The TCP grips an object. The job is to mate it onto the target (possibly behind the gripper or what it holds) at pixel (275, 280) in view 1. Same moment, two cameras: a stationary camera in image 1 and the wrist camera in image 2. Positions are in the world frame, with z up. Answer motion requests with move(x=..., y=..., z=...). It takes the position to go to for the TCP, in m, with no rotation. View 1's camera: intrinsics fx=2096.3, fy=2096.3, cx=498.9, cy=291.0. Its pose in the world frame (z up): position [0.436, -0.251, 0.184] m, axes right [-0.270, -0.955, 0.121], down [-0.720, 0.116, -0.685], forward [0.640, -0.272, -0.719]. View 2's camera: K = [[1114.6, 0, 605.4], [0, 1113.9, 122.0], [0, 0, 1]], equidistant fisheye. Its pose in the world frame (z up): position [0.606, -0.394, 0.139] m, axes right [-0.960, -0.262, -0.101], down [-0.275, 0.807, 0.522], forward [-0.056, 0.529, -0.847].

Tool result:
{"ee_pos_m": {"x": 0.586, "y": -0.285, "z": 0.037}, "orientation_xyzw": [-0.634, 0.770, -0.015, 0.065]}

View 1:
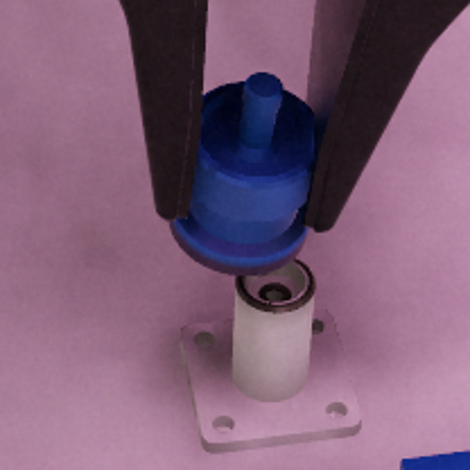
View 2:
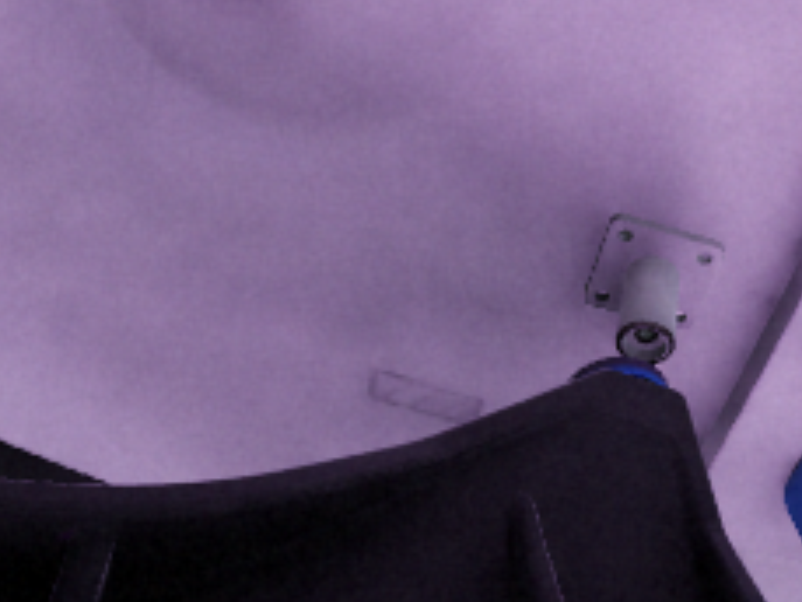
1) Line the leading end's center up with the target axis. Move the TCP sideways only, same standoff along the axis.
move(x=0.583, y=-0.289, z=0.037)
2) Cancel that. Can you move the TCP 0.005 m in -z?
move(x=0.586, y=-0.285, z=0.032)
